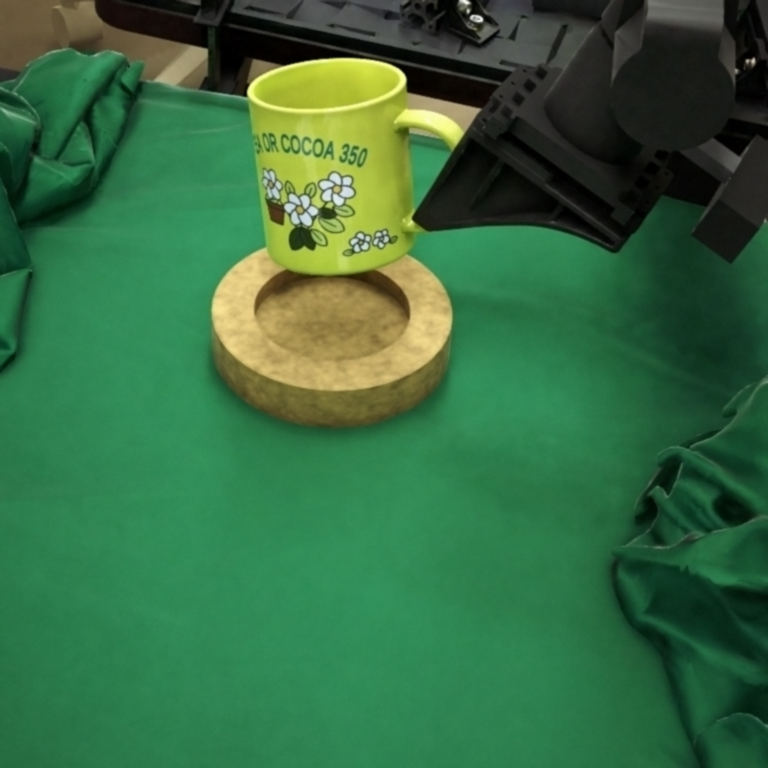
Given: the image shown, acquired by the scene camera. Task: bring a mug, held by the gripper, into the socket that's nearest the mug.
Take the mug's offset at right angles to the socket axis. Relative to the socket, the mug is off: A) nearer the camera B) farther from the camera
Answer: A

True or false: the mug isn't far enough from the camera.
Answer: True

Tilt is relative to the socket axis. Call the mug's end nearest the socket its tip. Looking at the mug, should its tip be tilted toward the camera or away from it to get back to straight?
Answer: away

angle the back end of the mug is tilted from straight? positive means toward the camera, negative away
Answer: -15°

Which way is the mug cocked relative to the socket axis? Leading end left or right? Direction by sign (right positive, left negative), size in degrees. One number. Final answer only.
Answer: +7

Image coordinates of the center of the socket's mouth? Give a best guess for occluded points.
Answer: [332, 309]

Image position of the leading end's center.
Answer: [342, 246]

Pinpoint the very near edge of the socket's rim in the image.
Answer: [330, 360]

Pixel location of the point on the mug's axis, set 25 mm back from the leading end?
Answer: [338, 204]

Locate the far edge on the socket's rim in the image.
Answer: [334, 260]

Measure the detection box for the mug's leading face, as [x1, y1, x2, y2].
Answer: [268, 217, 415, 276]

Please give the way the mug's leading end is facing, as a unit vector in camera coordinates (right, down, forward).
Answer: [0.08, 0.89, 0.46]

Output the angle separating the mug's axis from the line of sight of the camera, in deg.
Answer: 67

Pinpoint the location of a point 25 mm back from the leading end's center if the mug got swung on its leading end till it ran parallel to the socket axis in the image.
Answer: [343, 210]

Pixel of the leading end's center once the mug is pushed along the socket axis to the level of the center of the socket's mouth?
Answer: [339, 311]
